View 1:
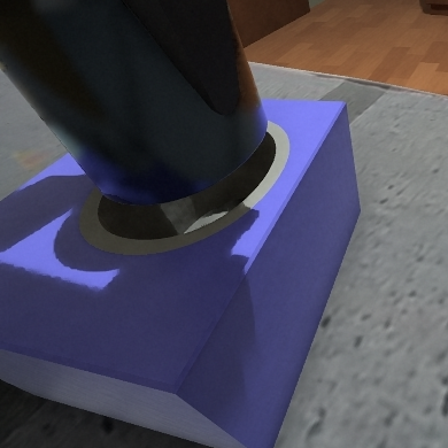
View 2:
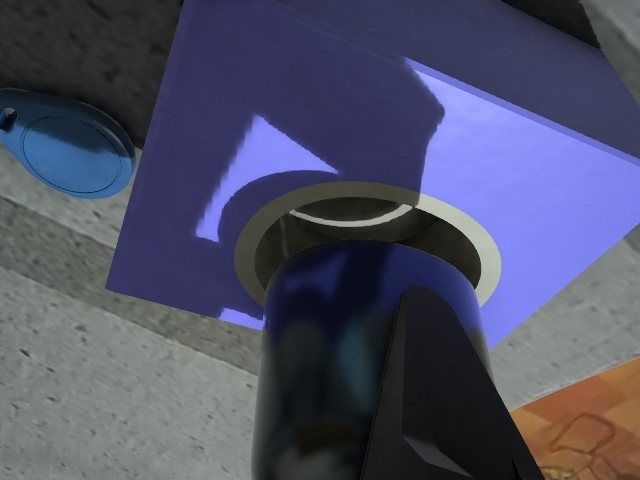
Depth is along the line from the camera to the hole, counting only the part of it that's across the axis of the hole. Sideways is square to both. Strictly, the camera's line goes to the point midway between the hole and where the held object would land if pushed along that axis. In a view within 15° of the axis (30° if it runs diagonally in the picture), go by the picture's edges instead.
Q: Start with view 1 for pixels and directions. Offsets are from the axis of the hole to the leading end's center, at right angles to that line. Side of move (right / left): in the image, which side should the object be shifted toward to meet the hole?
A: Left

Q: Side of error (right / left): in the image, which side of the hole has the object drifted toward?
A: Right
